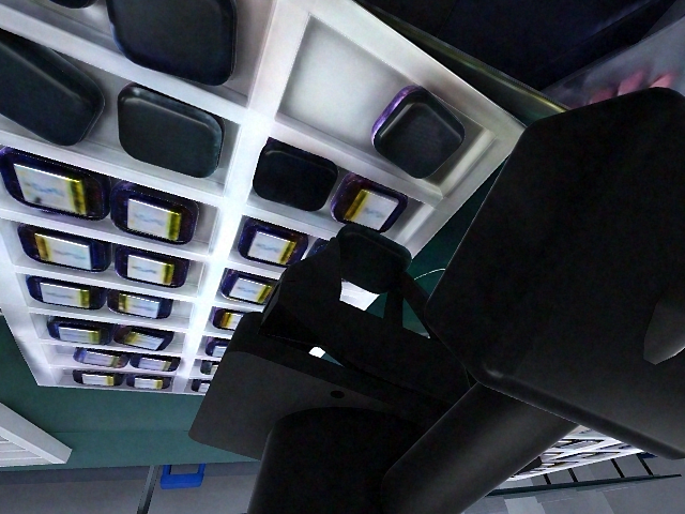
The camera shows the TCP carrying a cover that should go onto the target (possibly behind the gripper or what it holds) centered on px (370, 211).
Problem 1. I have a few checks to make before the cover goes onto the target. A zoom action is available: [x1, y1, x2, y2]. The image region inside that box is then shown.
[250, 150, 430, 330]
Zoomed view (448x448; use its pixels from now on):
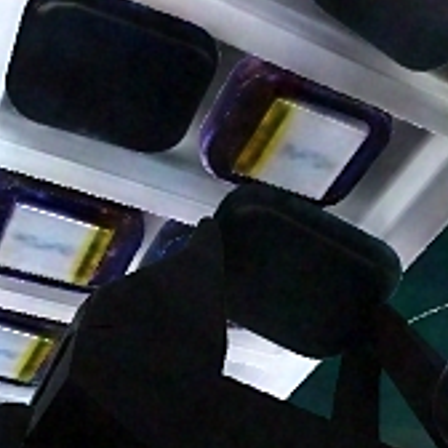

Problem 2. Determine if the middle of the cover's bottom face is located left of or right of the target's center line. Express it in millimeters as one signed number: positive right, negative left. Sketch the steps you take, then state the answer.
Leading end at [290, 275], target at [300, 153]
Gap along the axis ≈ 38.3 mm
Pushed straight on, it lands at [268, 172]
Its miss has a component of 35.0 px left
Scale that way ≈ 3.73 px/mm
Offset = 35.0 / 3.73 = 9.4 mm
Answer: -9.4

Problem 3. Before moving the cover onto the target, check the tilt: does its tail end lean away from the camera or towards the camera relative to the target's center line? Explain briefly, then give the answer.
Leading end at [290, 275]
10 mm back along its center line: [287, 299]
If it were straight, that would be at [296, 307]
The difference has a component of 8.0 px towards the camera
At about 2.8 px/mm, that's 8.0 / 2.8 = 2.9 mm
Its tail end leans asin(2.9 / 10) = 17° that way, so its leading end points away from the camera
Answer: Towards

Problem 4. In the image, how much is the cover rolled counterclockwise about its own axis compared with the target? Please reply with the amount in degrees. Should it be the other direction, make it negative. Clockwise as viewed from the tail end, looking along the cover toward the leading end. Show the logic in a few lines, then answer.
Across its leading end, its midline runs from [203, 232] to [374, 317]
Matched to the target, that would run from [203, 231] to [373, 317]
So it's rolled about 0°
Answer: 0

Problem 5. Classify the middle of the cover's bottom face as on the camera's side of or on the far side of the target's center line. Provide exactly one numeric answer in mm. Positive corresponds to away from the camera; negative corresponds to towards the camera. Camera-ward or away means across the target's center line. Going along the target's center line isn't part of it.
3.8

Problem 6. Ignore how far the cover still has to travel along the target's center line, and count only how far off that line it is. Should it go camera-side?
Yes.

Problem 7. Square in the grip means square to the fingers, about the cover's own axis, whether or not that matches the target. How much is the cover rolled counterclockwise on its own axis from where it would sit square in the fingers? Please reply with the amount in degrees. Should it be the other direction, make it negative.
1

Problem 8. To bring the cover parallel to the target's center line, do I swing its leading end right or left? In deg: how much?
Left, 9 deg

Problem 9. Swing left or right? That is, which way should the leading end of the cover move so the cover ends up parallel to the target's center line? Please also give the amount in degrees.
Left, 9 deg
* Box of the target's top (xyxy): [229, 95, 372, 203]
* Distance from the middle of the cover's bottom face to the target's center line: 10.1 mm
